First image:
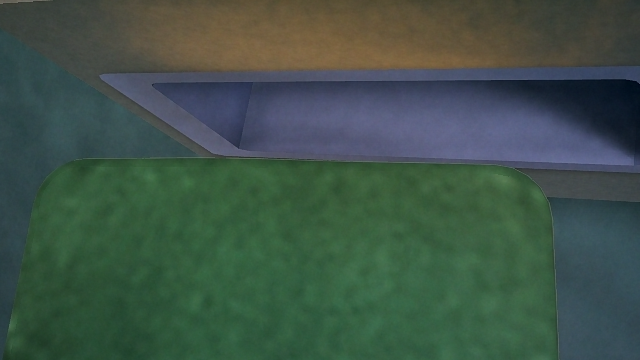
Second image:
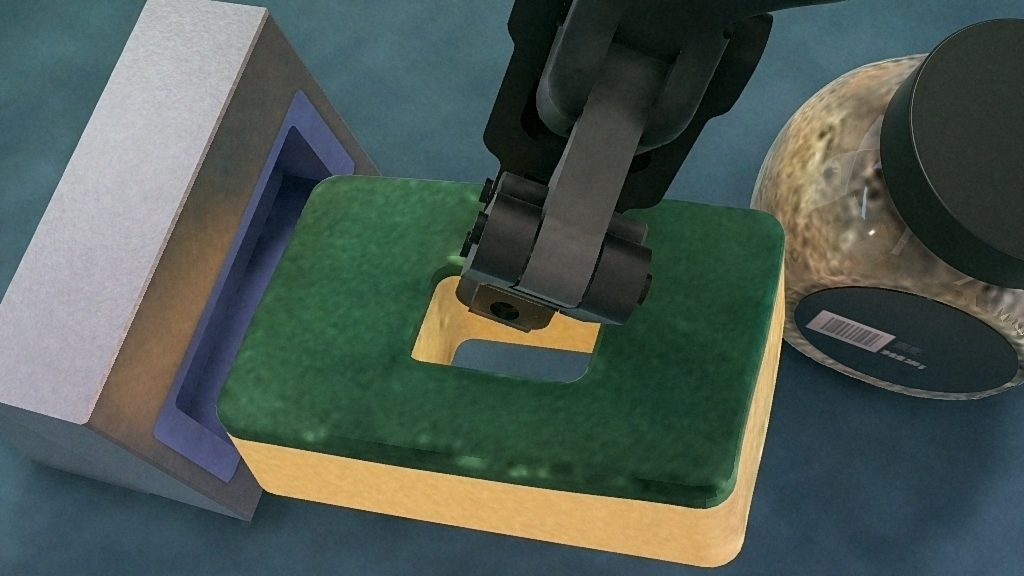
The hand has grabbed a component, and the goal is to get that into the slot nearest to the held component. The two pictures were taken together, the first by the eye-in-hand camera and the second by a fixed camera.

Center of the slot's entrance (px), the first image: (392, 123)
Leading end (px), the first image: (302, 186)
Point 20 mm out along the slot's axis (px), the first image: (373, 246)
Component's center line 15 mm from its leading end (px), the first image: (293, 284)
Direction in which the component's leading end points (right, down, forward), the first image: [0.08, -0.96, 0.28]
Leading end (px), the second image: (283, 324)
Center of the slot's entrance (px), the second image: (263, 286)
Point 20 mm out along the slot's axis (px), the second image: (336, 302)
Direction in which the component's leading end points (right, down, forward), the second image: [-0.95, -0.11, 0.29]
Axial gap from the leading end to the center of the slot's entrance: 0.013 m
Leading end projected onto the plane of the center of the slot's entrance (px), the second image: (235, 313)
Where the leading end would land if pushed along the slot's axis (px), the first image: (317, 105)
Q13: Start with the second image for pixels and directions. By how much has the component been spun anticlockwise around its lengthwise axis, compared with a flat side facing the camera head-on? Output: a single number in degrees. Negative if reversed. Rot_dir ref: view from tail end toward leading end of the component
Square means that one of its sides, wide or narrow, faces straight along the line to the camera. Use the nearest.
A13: -32.6
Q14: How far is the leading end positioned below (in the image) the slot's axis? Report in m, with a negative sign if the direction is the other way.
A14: +0.008
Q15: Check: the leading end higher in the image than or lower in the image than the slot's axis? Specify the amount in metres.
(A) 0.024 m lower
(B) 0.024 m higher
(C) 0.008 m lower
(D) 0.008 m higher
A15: C
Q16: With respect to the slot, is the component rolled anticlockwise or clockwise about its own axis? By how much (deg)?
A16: Clockwise, 13.6°
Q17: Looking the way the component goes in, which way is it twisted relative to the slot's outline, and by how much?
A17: Clockwise, 13.6°
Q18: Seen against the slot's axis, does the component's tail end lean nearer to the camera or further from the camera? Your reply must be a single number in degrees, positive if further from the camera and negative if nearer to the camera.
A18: +2.7
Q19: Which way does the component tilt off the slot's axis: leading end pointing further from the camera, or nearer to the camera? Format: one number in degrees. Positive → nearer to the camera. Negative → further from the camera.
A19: +2.7
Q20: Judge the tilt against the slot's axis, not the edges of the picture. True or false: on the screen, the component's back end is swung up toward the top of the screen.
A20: True
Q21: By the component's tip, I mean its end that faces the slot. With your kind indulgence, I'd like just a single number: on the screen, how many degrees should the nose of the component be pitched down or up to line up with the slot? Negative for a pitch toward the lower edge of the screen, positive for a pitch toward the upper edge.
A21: +5.0°
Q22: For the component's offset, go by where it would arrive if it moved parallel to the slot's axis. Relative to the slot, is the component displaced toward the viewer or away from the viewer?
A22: Toward the viewer
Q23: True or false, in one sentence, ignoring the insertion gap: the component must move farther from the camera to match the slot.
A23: True, it must move farther from the camera.
